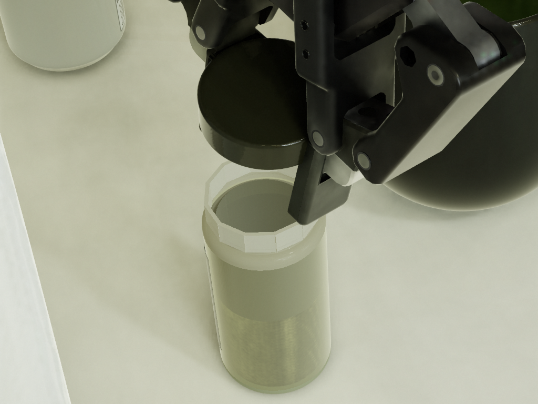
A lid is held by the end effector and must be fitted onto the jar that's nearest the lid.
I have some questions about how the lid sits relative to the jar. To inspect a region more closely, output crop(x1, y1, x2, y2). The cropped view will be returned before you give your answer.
crop(200, 20, 490, 310)
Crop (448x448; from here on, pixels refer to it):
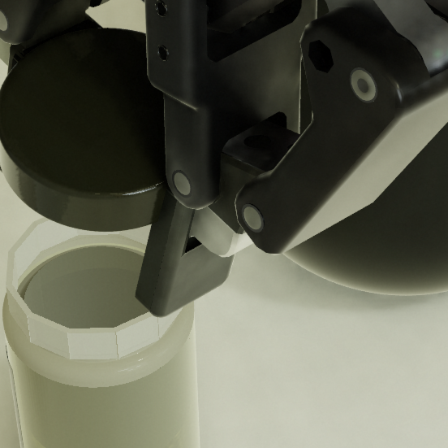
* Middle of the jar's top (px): x=93, y=266
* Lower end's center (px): x=106, y=145
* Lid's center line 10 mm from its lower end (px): x=106, y=113
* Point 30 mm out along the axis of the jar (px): x=84, y=167
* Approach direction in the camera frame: [0.06, 0.67, 0.74]
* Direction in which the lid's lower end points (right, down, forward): [0.01, 0.58, 0.81]
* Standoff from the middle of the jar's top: 32 mm
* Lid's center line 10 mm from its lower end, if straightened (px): x=103, y=109
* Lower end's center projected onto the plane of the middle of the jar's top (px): x=115, y=253

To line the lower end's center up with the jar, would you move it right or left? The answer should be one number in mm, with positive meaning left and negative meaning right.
5

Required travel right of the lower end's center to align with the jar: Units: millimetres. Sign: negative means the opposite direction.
-5

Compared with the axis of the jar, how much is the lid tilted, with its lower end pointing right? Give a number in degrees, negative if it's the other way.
-2

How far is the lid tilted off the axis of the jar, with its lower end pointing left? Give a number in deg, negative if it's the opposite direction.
2

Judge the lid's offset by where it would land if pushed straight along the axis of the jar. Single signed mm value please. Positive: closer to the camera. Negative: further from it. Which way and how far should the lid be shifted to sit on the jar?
3

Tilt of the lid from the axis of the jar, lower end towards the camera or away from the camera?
Away

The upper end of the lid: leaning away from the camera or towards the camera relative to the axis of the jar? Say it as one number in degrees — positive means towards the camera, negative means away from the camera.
7
